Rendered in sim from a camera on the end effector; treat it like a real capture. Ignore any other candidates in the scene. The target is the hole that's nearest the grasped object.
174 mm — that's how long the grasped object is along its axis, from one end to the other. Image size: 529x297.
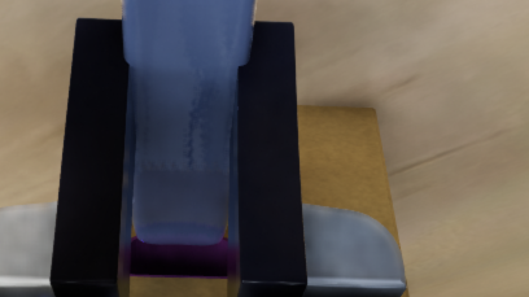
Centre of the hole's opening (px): [181, 253]
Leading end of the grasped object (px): [179, 239]
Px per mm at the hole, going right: 4.8
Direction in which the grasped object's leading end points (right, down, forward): [-0.07, 0.46, 0.88]
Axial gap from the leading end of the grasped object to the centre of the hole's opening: 2.6 mm
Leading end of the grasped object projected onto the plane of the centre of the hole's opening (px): [179, 246]
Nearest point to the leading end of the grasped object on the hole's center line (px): [181, 246]
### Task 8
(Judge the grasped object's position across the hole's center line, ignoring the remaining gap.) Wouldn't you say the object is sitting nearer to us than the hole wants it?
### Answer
No
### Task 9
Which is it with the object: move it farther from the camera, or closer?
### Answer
Move it closer to the camera, 1.5 mm.
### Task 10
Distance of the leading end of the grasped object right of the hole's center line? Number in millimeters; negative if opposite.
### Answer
-0.4
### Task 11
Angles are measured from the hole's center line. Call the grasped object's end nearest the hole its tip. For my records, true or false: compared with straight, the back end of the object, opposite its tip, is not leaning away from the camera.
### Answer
True
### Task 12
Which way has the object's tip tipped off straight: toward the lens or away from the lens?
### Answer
Away from the lens, by 13.7°.
